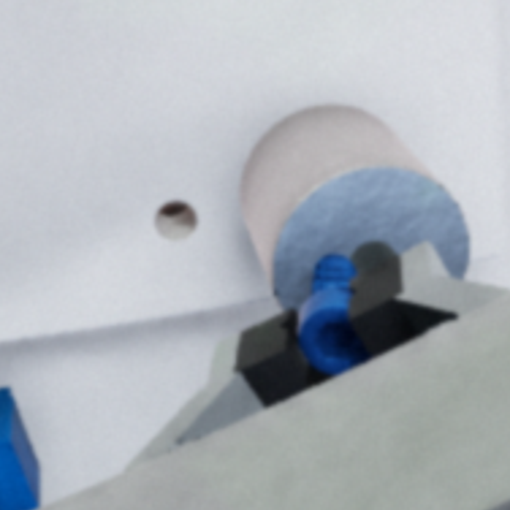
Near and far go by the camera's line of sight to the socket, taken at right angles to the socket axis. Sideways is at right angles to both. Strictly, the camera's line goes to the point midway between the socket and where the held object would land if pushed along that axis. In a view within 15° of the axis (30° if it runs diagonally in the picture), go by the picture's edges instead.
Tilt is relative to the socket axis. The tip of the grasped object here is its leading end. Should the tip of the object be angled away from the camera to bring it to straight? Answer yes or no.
no
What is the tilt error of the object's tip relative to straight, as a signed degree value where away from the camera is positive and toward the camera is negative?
+8°
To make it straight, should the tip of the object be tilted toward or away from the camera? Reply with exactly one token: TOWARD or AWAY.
TOWARD
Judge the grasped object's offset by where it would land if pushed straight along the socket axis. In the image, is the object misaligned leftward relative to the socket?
Yes
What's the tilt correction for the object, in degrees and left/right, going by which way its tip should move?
10° left
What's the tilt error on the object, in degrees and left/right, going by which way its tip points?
10° right
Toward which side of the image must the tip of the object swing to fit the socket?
Left
